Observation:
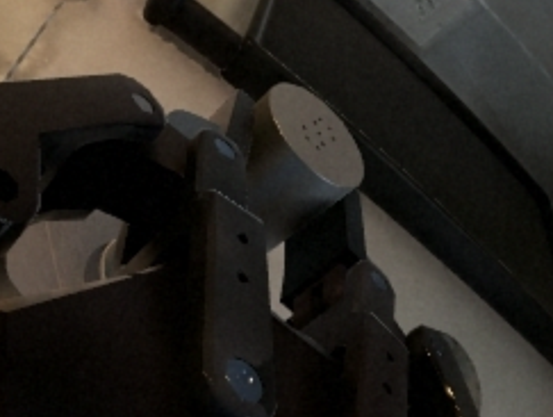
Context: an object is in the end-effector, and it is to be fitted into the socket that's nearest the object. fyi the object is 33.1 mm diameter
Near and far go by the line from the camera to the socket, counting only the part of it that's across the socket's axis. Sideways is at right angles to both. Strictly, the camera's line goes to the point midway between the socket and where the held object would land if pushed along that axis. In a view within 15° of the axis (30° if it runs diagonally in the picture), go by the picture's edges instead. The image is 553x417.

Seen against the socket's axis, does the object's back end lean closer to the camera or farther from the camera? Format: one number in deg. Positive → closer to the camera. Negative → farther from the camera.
-1
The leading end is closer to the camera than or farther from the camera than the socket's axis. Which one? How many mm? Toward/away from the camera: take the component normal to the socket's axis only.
farther, 3.2 mm
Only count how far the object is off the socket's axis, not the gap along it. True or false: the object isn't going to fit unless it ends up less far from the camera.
True
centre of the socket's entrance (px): x=133, y=289
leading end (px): x=143, y=282
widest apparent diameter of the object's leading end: 103 px
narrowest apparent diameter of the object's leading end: 74 px
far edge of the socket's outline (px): x=163, y=264
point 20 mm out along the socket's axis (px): x=168, y=260
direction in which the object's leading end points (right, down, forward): [-0.58, 0.49, 0.65]
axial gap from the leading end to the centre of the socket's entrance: 2.6 mm
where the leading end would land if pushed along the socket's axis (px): x=139, y=285
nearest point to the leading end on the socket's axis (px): x=137, y=286
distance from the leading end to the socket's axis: 3.2 mm
